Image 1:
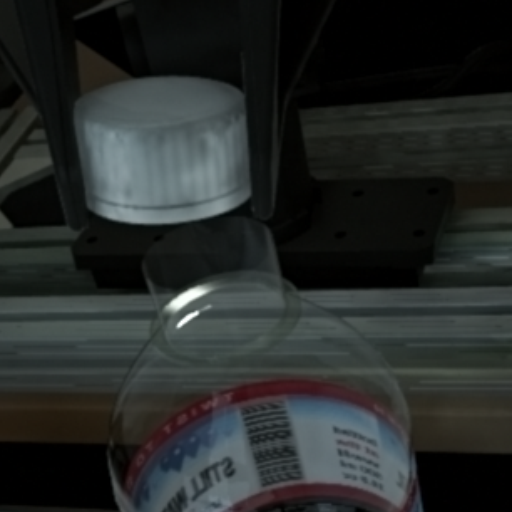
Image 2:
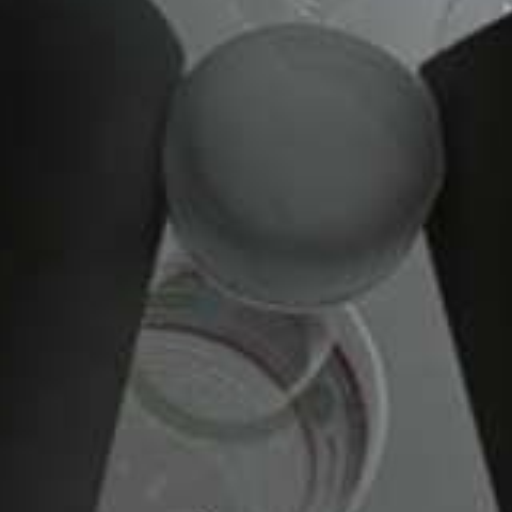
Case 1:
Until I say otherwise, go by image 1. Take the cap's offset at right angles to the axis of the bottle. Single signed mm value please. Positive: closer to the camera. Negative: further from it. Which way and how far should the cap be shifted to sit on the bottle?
-6.6
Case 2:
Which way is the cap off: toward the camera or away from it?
Toward the camera, 6.6 mm.
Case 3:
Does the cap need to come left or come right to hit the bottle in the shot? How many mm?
Right, 3.4 mm
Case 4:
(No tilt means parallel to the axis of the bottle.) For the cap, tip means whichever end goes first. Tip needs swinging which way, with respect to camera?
Away from the camera.
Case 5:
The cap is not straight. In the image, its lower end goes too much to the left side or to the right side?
left
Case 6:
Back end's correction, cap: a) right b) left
b
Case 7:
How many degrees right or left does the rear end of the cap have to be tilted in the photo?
10° left.
